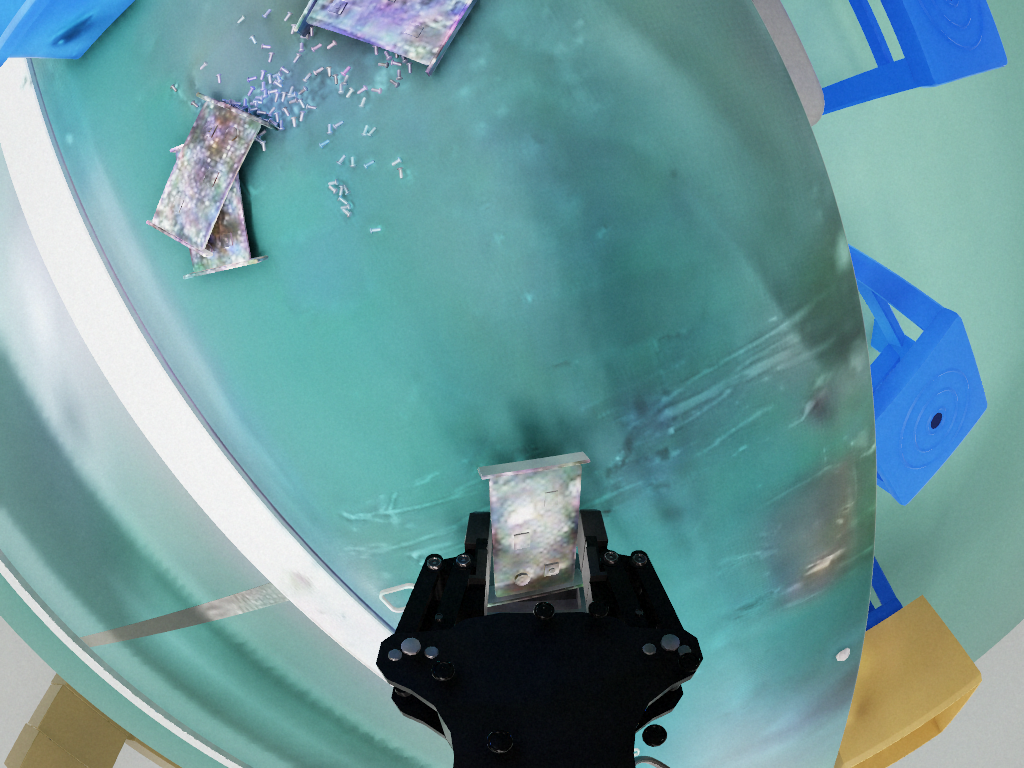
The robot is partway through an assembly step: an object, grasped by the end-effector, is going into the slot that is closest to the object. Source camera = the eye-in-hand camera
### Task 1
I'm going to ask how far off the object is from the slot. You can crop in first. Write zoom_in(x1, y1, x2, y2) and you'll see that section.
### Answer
zoom_in(410, 410, 690, 690)
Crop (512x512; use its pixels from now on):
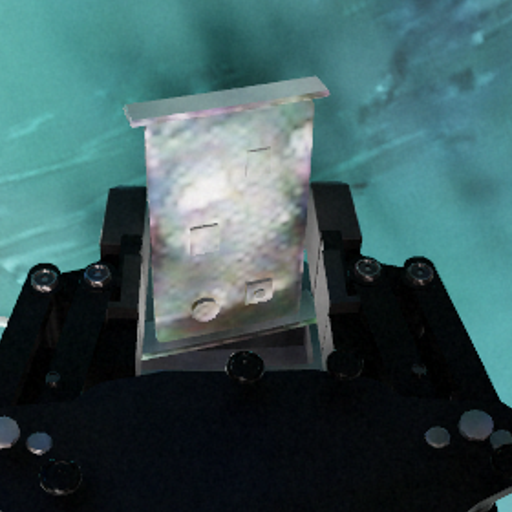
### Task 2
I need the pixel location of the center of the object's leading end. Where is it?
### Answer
(226, 327)
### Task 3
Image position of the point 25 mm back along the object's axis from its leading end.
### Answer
(227, 248)
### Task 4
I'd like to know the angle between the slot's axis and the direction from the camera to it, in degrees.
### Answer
39.5
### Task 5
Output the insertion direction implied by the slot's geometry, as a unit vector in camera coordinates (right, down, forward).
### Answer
[0.04, 0.91, 0.40]
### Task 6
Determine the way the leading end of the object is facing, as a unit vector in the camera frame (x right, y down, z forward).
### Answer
[0.02, 0.94, 0.34]
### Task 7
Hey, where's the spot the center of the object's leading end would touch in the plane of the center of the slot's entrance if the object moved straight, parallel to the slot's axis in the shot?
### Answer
(226, 352)
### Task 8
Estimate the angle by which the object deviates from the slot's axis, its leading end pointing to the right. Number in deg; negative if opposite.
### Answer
-1.3
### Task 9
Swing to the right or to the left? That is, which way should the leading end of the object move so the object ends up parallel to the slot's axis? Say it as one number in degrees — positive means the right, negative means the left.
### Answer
1.3
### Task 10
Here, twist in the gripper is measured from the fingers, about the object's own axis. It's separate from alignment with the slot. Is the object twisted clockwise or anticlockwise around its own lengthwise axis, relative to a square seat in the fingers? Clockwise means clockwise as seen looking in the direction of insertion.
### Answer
anticlockwise
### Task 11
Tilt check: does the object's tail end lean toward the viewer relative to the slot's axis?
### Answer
no
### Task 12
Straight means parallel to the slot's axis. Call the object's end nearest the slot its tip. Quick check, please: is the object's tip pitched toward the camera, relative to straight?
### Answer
Yes
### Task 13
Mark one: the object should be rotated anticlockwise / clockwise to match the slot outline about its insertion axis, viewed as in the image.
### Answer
clockwise
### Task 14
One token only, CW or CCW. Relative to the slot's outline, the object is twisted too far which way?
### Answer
CCW
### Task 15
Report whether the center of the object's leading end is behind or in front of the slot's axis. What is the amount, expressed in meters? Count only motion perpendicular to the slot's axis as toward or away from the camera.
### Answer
0.0022 m in front
